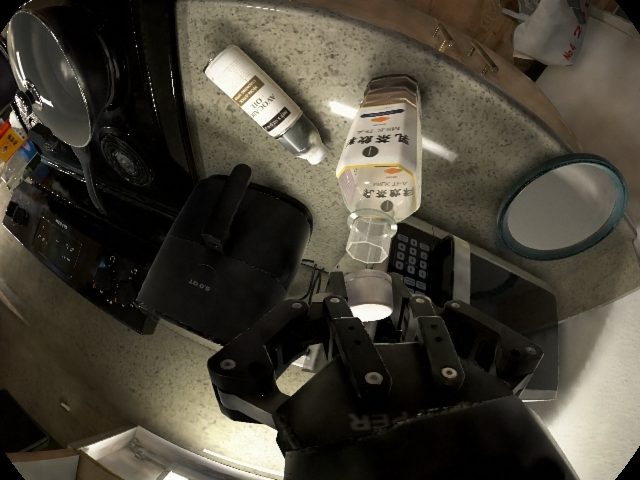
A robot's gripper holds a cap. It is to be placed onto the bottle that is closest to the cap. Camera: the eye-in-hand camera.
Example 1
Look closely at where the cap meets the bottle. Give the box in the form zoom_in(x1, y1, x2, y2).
zoom_in(310, 230, 430, 350)
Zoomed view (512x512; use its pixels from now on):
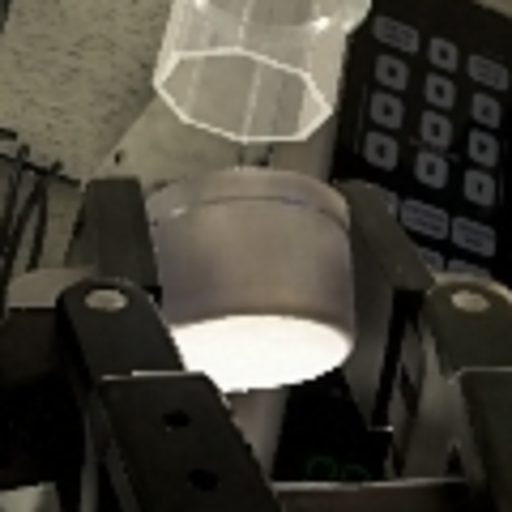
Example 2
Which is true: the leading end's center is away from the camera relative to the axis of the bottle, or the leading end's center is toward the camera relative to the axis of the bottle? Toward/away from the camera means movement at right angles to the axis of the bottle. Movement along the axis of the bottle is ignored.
away
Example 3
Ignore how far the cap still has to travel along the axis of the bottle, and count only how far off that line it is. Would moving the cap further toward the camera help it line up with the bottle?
Yes
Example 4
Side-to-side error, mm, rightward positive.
4 mm
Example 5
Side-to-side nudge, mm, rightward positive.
-4 mm
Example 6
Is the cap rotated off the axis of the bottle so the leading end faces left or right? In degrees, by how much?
left, 14°
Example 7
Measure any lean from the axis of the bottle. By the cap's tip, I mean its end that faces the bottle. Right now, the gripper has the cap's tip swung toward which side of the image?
Left
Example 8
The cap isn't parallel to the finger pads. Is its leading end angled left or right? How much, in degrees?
right, 1°
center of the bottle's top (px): (241, 98)
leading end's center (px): (241, 217)
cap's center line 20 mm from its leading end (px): (246, 344)
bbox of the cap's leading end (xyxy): [134, 166, 347, 260]
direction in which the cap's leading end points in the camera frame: [0.04, -0.82, 0.57]
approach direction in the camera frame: [0.27, -0.82, 0.50]
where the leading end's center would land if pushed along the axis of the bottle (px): (256, 144)
